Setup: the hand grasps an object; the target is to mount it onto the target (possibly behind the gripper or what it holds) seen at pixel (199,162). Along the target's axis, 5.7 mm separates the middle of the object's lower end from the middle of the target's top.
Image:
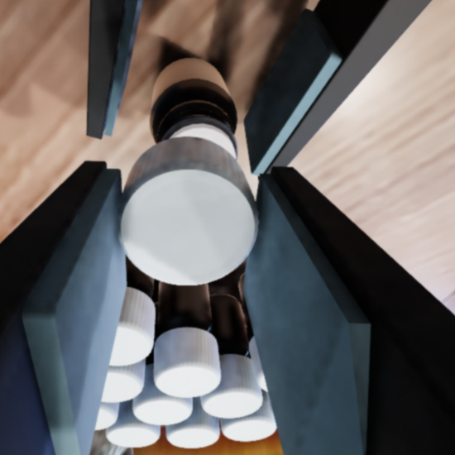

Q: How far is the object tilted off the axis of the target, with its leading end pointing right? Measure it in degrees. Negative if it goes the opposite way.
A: 0
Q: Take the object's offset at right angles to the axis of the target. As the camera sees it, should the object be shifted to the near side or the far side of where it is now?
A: the near side
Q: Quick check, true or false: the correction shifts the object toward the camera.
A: True
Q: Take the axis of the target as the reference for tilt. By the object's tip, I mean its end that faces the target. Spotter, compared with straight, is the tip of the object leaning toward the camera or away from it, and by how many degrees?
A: Away from the camera, 9°
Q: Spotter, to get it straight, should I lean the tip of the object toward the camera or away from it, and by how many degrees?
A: Toward the camera, 9°
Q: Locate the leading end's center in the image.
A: (185, 195)
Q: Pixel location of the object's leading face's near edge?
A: (178, 136)
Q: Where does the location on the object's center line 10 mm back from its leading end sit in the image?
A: (186, 216)
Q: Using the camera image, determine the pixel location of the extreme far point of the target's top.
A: (201, 193)
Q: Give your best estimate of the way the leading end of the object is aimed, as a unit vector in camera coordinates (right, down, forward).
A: [0.01, -0.47, 0.88]
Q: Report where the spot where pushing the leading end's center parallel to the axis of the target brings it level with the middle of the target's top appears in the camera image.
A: (185, 182)
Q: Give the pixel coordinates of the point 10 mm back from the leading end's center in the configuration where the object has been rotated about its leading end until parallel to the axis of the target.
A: (187, 223)
